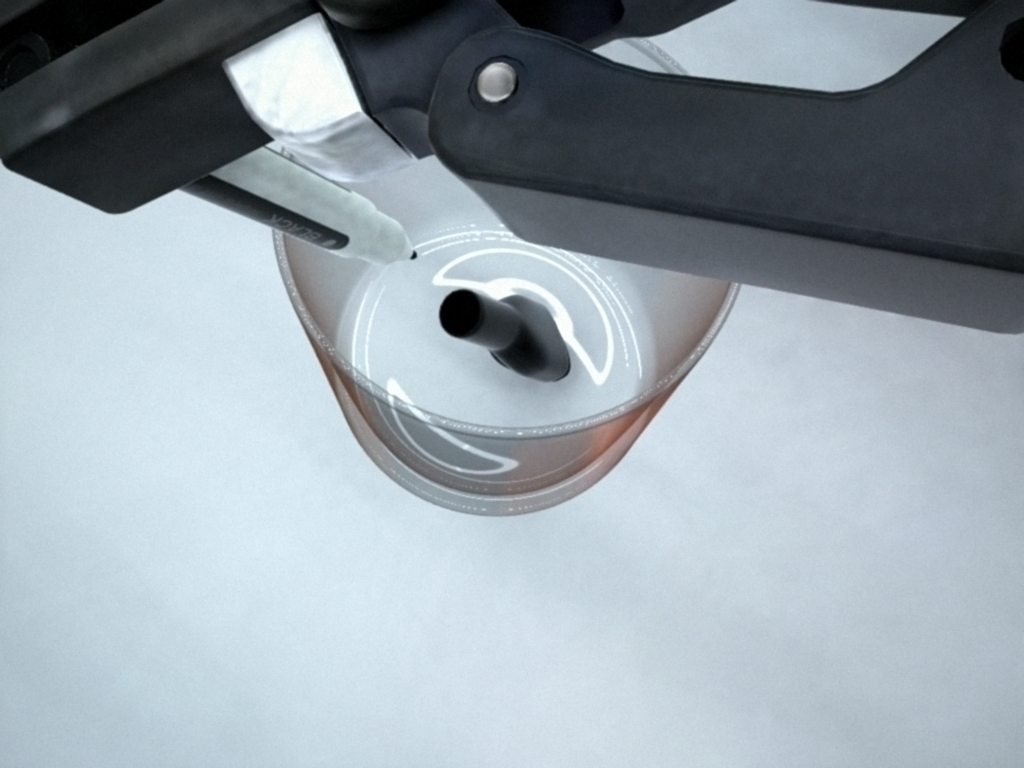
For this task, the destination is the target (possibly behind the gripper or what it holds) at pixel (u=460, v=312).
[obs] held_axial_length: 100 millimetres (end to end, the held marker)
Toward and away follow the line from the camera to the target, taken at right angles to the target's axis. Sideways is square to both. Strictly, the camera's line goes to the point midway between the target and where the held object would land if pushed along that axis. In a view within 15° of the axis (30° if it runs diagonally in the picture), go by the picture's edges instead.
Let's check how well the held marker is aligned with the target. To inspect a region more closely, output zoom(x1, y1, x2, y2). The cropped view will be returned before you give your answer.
zoom(340, 160, 560, 380)
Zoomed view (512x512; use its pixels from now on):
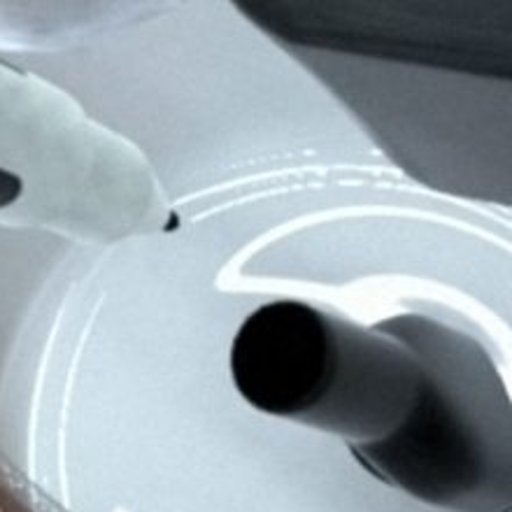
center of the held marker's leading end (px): (180, 226)
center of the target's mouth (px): (279, 356)
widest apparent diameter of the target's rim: 100 px
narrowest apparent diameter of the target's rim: 88 px
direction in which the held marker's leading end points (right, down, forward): [0.35, 0.09, 0.93]
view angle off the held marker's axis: 28 deg
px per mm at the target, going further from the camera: 10.1
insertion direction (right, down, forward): [0.41, 0.10, 0.91]
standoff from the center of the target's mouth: 17.4 mm
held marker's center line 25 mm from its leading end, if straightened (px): (14, 156)
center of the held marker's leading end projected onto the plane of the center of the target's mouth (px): (276, 266)
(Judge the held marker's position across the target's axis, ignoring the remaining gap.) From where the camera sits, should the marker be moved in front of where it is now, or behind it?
in front
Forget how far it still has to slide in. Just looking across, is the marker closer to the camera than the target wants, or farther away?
farther away
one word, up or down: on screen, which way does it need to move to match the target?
down
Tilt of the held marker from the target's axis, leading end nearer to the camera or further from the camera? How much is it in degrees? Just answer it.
further, 4 deg
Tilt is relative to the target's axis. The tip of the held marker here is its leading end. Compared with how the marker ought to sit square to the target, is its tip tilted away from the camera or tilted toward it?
Away from the camera
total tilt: 4 deg
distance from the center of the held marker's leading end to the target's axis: 8.0 mm
